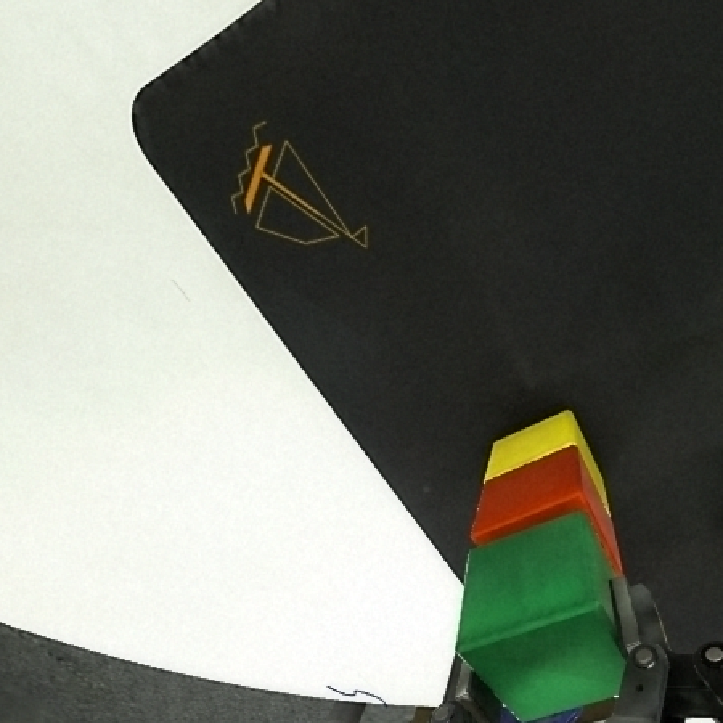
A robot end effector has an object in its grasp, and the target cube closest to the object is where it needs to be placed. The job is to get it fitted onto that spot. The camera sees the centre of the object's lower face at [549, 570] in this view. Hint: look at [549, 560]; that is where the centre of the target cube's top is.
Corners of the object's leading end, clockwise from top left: [467, 548], [583, 506], [623, 589], [520, 623]
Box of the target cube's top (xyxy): [469, 492, 623, 617]
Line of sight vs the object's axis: 43°
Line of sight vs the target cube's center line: 36°
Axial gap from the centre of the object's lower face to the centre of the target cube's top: 3.1 mm
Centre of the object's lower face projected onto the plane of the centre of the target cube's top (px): [549, 565]
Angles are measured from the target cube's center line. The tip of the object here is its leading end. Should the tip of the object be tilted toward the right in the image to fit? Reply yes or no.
yes
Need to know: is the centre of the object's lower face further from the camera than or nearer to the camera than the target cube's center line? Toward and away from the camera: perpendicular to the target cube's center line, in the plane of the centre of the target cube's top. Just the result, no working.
Further
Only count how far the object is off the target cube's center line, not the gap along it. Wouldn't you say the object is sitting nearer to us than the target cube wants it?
No
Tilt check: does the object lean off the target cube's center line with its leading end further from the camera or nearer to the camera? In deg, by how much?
Nearer, 6°
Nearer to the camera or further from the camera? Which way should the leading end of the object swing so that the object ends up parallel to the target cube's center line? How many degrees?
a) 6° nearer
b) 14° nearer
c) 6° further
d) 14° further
c
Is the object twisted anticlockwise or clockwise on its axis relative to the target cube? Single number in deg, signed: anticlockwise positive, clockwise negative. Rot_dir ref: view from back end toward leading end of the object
-1
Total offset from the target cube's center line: 2.9 mm
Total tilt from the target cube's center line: 6°
